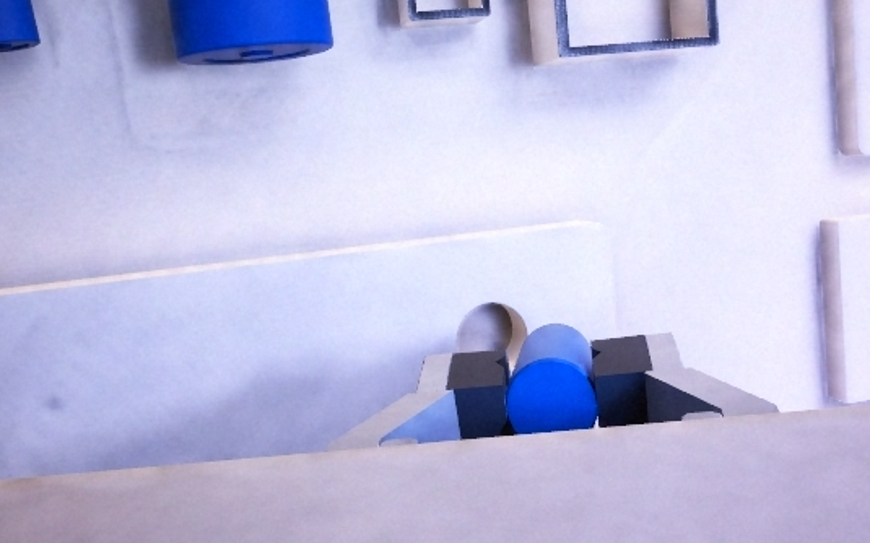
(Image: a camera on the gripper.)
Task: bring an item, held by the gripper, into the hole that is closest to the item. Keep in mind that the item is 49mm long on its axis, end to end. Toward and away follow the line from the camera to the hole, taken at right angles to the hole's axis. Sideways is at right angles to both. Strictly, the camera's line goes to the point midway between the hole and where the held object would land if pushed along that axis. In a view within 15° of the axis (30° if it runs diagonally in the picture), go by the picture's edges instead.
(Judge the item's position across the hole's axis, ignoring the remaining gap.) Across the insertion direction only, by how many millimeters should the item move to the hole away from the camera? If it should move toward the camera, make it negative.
-7 mm

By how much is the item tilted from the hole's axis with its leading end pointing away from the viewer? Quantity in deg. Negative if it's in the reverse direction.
+17

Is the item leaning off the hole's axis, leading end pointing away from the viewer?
yes

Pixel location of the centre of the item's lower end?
(555, 359)

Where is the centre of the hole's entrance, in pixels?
(492, 339)

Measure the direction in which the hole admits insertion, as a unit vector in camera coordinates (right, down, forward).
[-0.25, -0.12, 0.96]

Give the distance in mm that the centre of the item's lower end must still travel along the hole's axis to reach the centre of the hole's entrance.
25 mm

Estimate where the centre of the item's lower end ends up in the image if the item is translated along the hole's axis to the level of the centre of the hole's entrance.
(524, 341)
